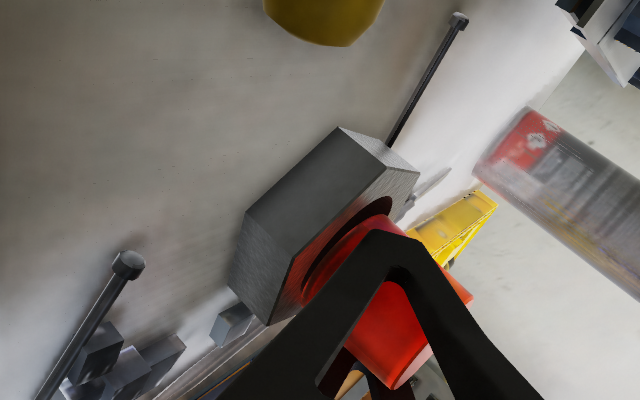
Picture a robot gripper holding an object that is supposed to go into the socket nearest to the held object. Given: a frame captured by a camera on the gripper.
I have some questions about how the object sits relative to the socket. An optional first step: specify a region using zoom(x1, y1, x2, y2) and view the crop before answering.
zoom(260, 130, 530, 400)
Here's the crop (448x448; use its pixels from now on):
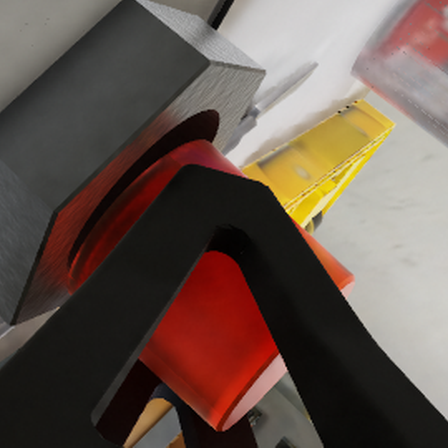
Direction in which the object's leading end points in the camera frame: [-0.68, -0.60, 0.41]
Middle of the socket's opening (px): (146,194)
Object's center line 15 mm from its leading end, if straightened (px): (207,280)
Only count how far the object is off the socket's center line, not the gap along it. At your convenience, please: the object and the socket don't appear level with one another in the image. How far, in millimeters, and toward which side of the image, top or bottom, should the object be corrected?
Toward the top, 3.7 mm
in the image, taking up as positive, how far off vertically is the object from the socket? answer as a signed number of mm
-3.7 mm
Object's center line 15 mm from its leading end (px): (206,279)
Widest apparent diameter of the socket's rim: 220 px
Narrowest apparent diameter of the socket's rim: 54 px
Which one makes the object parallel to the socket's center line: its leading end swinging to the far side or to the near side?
Near side
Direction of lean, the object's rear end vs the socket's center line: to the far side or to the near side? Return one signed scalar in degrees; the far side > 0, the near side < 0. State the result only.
-4
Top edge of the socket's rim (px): (219,114)
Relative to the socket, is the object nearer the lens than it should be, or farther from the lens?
Farther
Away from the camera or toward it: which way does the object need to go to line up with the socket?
toward
